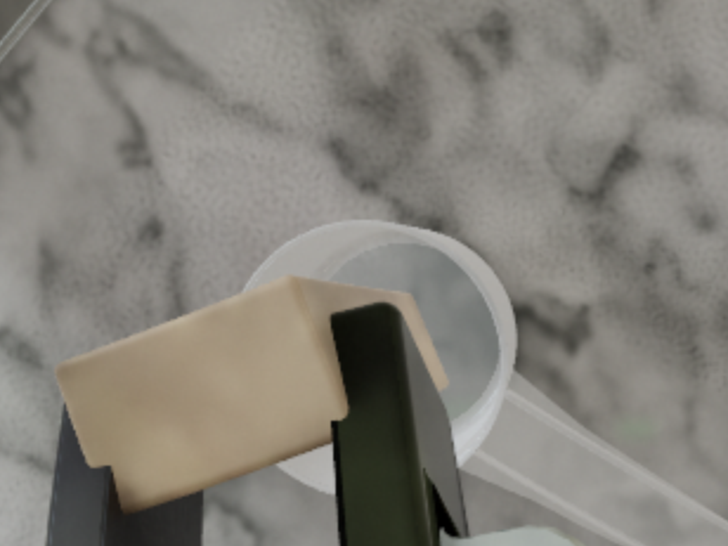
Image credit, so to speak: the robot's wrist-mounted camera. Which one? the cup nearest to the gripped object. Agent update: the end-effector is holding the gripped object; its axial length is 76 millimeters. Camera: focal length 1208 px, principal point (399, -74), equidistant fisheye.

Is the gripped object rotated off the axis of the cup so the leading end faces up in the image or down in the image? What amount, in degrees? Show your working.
Leading end at (354, 369)
50 mm back along its center line: (269, 387)
If it were straight, that would be at (270, 417)
The difference has a component of 29.9 px up in the image
At about 8.91 px/mm, that's 29.9 / 8.91 = 3.4 mm
Its back end leans asin(3.4 / 50) = 4° that way, so its leading end points down in the image
Answer: 4° down

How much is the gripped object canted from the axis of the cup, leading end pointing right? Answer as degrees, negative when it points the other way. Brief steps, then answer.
Leading end at (354, 369)
50 mm back along its center line: (269, 387)
If it were straight, that would be at (270, 417)
The difference has a component of 1.0 px left
At about 8.94 px/mm, that's 1.0 / 8.94 = 0.1 mm
Its back end leans asin(0.1 / 50) = 0° that way
Answer: 0

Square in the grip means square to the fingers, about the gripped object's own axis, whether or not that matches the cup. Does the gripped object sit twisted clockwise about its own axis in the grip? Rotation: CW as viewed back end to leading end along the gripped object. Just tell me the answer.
No

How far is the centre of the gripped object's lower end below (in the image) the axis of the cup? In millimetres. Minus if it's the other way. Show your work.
Leading end at (354, 369), cup at (363, 361)
Gap along the axis ≈ 18.0 mm
Pushed straight in, it lands at (374, 357)
Its miss has a component of 3.9 px up in the image
Scale that way ≈ 5.98 px/mm
Offset = 3.9 / 5.98 = 0.7 mm
Answer: -0.7
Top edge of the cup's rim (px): (364, 226)
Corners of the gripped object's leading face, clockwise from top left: (260, 351), (411, 291), (451, 385), (297, 445)
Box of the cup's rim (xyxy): [232, 227, 500, 492]
